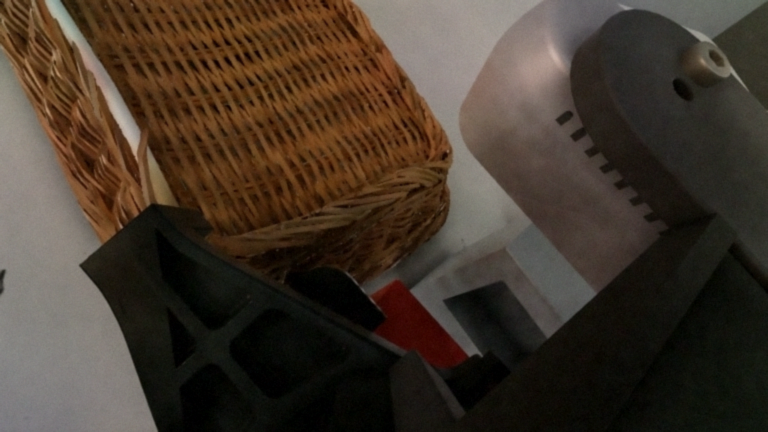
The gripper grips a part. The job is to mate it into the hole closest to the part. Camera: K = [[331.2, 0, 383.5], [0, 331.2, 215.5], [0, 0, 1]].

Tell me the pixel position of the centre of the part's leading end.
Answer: (405, 330)
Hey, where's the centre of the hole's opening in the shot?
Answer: (501, 335)
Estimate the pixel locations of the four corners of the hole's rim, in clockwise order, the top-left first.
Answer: (441, 300), (502, 279), (581, 383), (499, 379)
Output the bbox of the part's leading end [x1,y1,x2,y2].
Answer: [350, 276, 473, 374]
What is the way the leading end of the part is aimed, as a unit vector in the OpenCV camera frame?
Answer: [0.54, -0.47, 0.70]
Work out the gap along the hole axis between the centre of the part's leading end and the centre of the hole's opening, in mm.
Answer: 28.9 mm
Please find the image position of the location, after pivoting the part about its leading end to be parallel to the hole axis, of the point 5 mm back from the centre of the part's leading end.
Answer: (398, 337)
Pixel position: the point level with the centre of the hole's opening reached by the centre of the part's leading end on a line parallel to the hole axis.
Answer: (441, 297)
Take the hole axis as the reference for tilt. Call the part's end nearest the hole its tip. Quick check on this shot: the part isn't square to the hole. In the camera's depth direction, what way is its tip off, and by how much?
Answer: Away from the camera, 10°
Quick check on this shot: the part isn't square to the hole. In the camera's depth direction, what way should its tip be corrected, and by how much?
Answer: Toward the camera, 10°
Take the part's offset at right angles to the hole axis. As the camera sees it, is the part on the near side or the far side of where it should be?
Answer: the far side
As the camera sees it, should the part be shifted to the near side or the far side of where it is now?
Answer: the near side
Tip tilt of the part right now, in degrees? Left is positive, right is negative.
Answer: +12°
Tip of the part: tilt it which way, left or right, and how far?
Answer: 12° to the right
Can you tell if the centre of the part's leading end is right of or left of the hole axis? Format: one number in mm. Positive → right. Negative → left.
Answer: -32.7
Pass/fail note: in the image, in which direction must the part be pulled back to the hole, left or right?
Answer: Right
